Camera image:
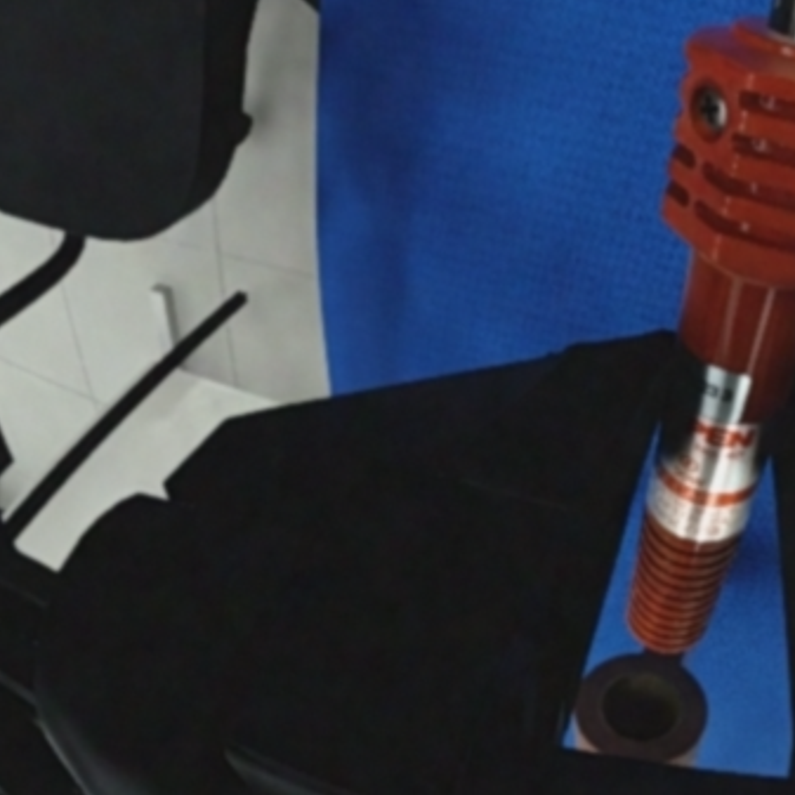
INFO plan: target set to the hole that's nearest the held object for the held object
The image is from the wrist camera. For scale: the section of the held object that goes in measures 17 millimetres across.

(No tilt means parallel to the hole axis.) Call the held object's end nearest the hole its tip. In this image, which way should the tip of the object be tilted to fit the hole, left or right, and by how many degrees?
Right, 4 degrees

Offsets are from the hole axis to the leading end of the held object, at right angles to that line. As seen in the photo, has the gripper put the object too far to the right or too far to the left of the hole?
It has put it too far to the right.

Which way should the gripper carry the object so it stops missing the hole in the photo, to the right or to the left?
It should carry it to the left.

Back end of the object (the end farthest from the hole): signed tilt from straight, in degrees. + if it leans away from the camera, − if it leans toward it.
-5°

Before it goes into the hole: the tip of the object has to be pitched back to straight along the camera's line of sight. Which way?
Toward the lens

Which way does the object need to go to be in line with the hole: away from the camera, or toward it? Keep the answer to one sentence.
It needs to go toward the camera.

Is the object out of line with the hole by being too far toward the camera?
No

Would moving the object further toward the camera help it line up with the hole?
Yes
